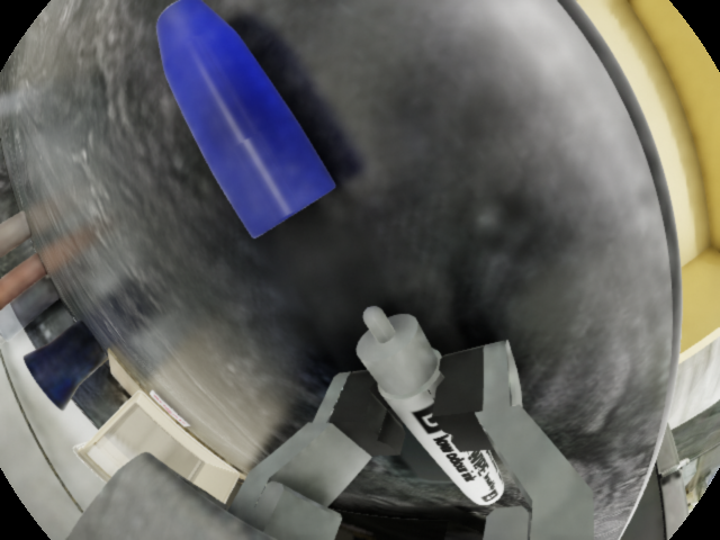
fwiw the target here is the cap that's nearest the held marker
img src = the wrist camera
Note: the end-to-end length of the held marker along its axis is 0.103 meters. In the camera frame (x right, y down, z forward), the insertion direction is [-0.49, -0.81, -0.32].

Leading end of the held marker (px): (368, 308)
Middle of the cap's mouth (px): (294, 212)
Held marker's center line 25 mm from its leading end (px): (420, 389)
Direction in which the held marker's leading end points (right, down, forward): [-0.50, -0.82, -0.29]
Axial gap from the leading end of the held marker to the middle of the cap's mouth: 22.1 mm
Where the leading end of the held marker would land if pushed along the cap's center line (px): (305, 206)
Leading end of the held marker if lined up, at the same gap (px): (354, 306)

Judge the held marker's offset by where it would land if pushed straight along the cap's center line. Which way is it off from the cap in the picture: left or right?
Right

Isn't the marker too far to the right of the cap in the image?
Yes

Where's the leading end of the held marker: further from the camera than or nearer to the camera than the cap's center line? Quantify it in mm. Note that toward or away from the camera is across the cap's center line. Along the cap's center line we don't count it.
Hard to tell from this view: somewhere between 19.0 mm nearer and 7.0 mm further. I'd look again from closer, or from another side.
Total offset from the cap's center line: 4.6 mm
